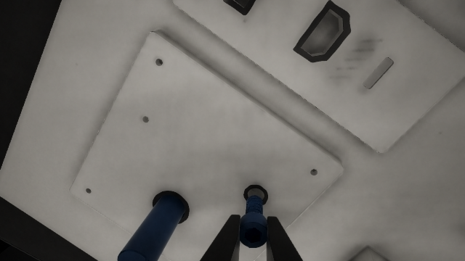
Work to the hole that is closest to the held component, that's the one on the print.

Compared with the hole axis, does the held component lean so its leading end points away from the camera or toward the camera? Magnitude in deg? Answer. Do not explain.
6 degrees away
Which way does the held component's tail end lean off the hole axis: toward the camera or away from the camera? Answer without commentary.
Toward
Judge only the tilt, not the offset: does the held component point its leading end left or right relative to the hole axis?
Left
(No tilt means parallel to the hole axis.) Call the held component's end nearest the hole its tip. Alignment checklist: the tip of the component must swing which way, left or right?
right
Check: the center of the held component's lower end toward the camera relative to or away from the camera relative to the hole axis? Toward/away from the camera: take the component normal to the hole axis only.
Away
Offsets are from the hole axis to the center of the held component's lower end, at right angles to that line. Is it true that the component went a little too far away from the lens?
Yes
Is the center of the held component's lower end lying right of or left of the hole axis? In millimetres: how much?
0.0 mm
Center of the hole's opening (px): (255,195)
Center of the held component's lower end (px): (254,201)
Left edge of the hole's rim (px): (247,193)
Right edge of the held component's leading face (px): (262,203)
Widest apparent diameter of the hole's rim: 17 px
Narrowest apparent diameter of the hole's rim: 14 px
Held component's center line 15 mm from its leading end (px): (253,217)
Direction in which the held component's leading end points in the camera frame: [0.10, -0.25, 0.96]
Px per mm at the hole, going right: 1.9
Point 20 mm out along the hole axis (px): (251,219)
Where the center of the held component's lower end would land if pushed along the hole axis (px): (255,199)
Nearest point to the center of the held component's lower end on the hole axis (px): (255,198)
